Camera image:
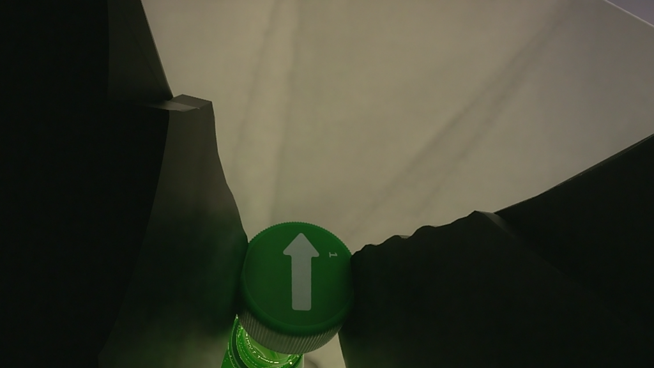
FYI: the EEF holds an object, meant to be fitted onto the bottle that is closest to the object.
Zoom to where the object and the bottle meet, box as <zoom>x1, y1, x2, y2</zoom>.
<zoom>150, 128, 390, 368</zoom>
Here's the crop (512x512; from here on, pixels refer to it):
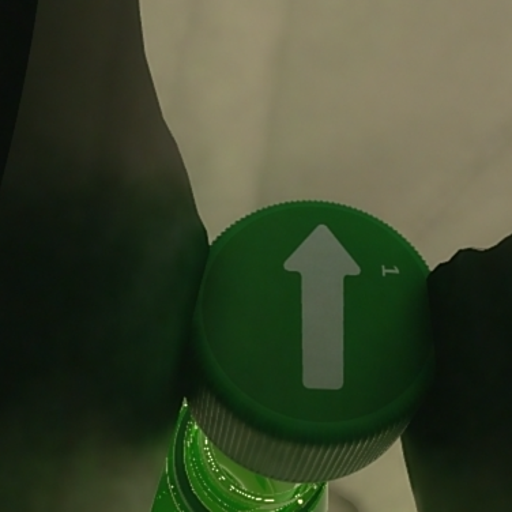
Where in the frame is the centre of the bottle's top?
[271, 426]
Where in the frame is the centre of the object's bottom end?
[305, 351]
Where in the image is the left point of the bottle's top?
[202, 418]
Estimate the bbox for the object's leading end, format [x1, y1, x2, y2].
[179, 248, 421, 484]
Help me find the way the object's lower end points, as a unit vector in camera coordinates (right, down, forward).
[-0.23, 0.69, 0.68]
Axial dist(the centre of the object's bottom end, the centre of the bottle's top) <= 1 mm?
no
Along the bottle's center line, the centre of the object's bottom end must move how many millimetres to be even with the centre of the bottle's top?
46.1 mm
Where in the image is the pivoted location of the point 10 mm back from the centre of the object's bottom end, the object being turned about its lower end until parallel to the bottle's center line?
[329, 317]
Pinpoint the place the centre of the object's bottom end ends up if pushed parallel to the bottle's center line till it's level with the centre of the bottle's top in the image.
[233, 453]
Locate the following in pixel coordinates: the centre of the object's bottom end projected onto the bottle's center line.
[353, 319]
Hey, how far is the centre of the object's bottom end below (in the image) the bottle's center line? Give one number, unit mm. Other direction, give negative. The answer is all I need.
5.1
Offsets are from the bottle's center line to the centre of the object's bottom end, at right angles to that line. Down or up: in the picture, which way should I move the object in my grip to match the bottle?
up
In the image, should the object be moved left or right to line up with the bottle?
Right
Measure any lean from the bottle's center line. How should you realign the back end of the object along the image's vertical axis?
Tilt it down
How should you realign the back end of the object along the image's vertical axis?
Tilt it down
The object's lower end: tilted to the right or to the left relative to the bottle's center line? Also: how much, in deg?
right, 7°
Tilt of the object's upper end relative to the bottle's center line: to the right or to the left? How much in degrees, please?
left, 7°
